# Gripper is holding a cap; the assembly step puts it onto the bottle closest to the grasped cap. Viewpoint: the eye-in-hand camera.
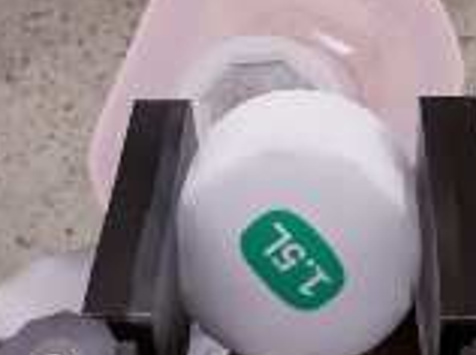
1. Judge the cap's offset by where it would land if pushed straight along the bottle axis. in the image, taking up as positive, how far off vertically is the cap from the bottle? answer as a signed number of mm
-9.4 mm
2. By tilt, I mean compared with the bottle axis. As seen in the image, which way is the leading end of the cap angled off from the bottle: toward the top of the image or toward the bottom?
top
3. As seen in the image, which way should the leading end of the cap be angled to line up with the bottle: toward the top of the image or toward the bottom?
bottom
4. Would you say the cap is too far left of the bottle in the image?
No
